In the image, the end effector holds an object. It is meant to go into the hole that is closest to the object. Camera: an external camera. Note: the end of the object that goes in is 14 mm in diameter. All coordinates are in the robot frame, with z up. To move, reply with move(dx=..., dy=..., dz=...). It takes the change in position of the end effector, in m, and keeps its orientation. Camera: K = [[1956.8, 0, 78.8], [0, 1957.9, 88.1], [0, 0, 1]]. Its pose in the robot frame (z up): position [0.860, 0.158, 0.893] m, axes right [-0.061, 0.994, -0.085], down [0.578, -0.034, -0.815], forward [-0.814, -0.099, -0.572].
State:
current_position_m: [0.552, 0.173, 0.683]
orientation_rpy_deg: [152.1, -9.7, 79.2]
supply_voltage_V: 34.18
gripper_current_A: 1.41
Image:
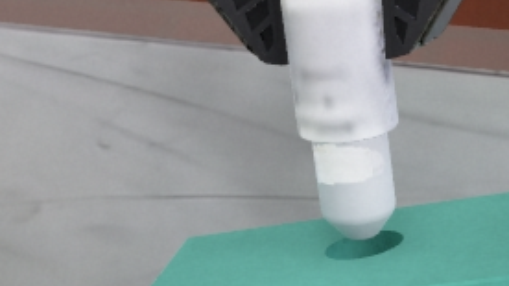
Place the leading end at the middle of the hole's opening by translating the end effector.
move(dx=0.001, dy=0.000, dz=-0.002)
